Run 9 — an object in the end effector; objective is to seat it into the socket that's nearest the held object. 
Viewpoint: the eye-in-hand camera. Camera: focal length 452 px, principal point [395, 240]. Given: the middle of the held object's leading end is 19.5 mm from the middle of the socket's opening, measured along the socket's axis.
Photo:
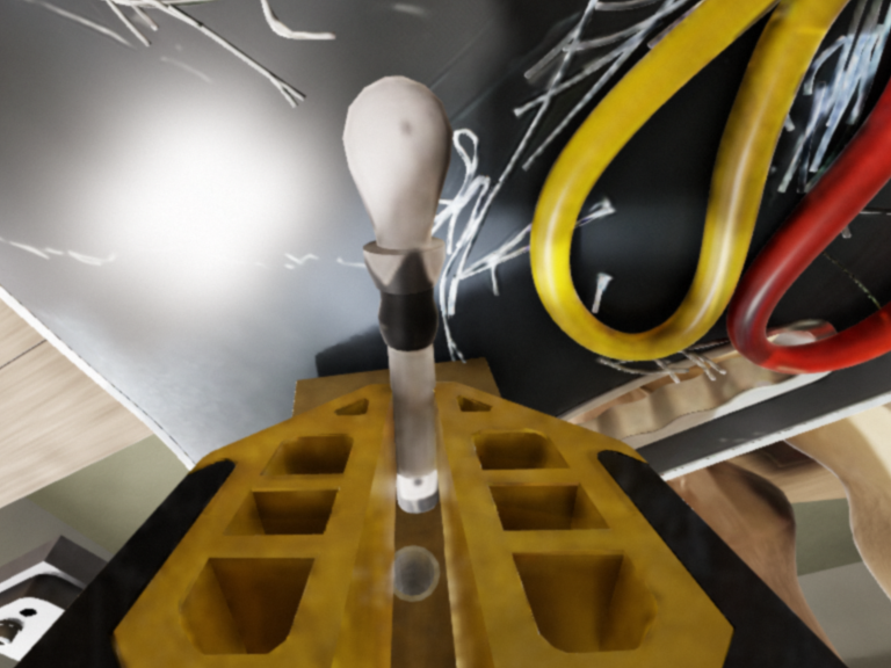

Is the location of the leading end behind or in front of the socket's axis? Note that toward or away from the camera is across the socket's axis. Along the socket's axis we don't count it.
Behind

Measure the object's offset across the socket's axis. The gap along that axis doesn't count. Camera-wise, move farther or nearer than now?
Nearer

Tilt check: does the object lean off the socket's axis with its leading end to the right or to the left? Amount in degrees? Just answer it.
Left, 1°

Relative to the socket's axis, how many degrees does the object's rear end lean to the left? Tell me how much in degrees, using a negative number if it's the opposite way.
-1

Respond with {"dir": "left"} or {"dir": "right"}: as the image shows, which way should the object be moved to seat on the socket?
{"dir": "left"}

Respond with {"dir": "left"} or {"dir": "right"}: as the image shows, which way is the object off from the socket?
{"dir": "right"}

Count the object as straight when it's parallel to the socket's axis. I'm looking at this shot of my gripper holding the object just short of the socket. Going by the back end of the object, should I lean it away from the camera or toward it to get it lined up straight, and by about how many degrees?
Toward the camera, 11°

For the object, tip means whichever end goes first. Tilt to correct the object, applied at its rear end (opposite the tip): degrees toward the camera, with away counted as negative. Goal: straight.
11°

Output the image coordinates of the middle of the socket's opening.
[412, 572]

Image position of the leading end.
[418, 505]

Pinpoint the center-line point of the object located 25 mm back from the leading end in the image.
[413, 402]

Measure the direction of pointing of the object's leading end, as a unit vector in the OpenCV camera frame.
[0.05, 0.96, 0.28]

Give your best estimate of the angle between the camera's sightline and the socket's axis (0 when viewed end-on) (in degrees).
26°

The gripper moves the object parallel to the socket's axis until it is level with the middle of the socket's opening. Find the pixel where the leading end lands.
[422, 557]

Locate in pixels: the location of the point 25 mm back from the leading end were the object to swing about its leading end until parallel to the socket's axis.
[413, 420]
